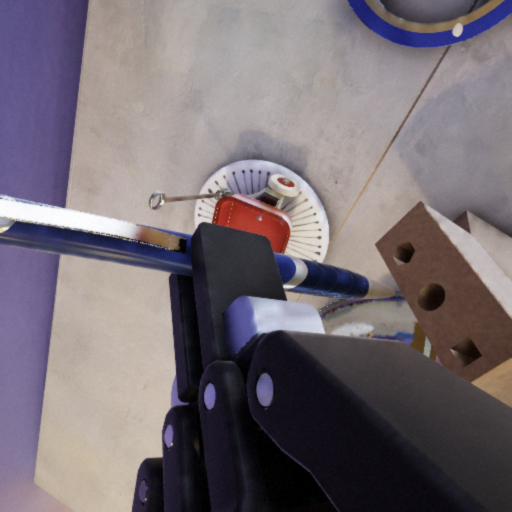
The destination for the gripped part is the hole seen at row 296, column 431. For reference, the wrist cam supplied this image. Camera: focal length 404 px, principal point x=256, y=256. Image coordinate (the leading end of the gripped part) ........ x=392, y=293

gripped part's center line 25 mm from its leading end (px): x=338, y=283
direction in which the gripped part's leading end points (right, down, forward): [0.86, 0.17, 0.48]
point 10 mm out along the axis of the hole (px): x=416, y=289
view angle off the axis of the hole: 38 deg
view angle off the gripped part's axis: 42 deg
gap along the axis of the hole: 33.1 mm
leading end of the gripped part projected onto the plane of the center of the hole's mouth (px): x=446, y=318
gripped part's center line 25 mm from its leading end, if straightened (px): x=342, y=270

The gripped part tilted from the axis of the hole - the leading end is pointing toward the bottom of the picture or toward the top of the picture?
up

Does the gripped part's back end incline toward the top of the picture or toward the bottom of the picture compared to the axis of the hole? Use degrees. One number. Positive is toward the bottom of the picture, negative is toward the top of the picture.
10

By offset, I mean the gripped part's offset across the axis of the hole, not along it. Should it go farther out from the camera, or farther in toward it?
Farther out from the camera, 10.7 mm.

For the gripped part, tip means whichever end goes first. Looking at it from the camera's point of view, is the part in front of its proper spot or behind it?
front
